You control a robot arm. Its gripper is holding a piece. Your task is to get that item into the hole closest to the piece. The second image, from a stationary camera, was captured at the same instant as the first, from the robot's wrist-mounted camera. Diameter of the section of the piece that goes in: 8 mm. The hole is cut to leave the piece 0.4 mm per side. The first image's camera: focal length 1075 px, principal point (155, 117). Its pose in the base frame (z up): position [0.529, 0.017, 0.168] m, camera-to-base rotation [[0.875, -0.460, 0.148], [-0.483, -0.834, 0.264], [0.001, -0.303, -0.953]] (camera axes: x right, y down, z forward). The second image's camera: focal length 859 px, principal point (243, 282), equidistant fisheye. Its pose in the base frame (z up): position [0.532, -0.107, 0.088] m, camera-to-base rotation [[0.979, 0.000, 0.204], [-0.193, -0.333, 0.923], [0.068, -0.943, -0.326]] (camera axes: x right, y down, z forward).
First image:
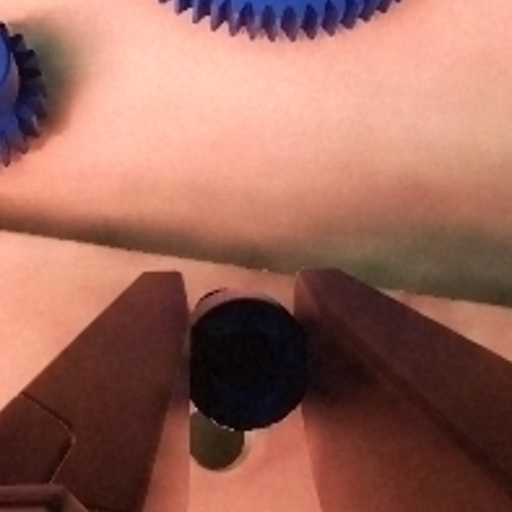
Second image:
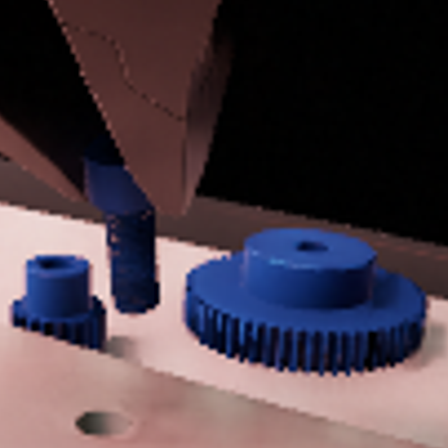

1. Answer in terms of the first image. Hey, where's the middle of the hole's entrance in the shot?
(219, 434)

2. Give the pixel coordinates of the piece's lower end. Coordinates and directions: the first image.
(223, 321)

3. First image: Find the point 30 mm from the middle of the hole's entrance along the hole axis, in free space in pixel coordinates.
(235, 428)

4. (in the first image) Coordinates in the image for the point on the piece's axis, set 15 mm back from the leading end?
(234, 342)

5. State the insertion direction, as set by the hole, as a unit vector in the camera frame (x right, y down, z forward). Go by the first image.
[0.00, 0.30, 0.95]

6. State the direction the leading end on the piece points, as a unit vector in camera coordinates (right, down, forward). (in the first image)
[-0.02, 0.04, 1.00]

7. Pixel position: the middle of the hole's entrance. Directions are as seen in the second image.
(103, 422)

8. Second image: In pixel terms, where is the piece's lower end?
(136, 301)

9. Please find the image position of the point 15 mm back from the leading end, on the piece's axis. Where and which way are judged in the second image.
(130, 222)

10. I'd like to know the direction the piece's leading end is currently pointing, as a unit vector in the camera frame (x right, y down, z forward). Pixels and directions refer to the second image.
[0.00, 0.83, 0.55]

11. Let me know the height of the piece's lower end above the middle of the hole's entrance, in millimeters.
16.5 mm

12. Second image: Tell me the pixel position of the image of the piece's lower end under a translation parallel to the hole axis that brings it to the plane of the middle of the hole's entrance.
(134, 391)

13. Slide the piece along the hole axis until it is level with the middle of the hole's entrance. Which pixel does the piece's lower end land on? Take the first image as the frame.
(216, 337)

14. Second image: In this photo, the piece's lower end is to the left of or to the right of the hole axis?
right

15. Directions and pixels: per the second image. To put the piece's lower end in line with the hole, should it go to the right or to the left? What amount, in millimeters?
left, 5.2 mm

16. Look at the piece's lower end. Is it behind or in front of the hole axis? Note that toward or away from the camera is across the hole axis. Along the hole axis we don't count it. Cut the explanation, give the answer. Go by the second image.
behind

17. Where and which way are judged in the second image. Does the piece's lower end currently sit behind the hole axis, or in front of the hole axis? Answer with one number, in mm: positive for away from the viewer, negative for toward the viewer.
11.5

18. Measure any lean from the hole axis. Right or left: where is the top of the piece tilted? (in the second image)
left

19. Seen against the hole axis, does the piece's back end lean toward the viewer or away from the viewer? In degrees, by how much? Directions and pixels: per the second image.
toward, 14 degrees

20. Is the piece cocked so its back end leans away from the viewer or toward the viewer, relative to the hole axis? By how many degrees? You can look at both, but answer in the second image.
toward, 14 degrees
